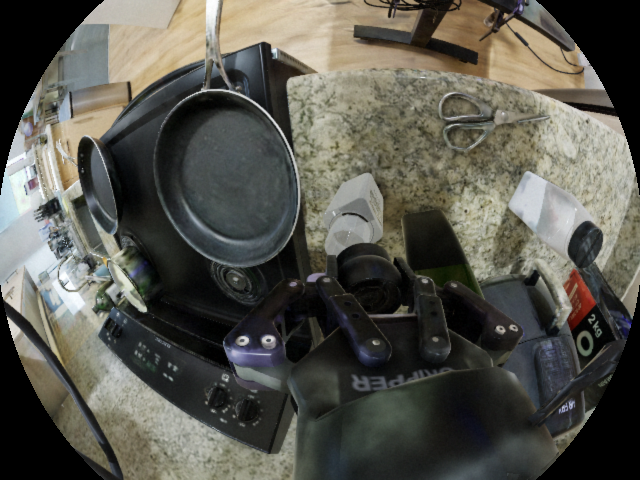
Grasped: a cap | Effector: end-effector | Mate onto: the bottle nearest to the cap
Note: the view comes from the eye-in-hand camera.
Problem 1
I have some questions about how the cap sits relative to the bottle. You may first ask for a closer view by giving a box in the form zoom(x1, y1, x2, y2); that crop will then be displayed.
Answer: zoom(310, 200, 440, 330)
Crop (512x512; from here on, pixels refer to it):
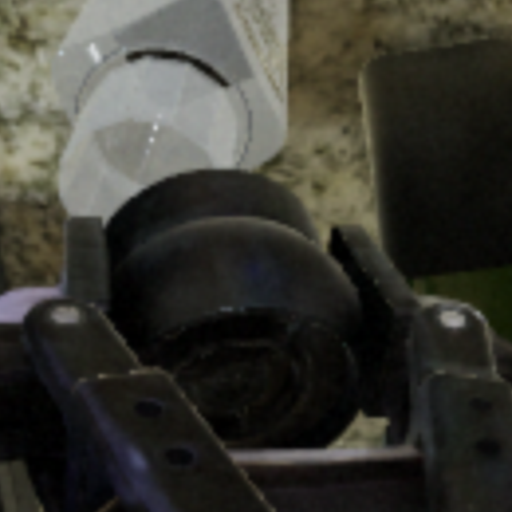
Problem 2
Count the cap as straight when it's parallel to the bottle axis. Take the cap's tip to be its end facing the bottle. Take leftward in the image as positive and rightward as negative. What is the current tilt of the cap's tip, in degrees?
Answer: 14.3°
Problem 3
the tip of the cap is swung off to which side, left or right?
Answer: left
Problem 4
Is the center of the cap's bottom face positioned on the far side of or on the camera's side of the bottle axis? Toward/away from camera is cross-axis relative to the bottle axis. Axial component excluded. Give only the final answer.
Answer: camera's side
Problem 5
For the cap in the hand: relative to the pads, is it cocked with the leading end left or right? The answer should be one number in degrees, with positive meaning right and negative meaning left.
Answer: -1.5
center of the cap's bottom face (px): (206, 263)
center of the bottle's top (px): (141, 191)
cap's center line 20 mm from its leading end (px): (220, 330)
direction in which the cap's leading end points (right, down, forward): [0.01, -0.54, 0.84]
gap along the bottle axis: 29.2 mm
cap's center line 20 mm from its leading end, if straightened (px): (195, 327)
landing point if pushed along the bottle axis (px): (219, 187)
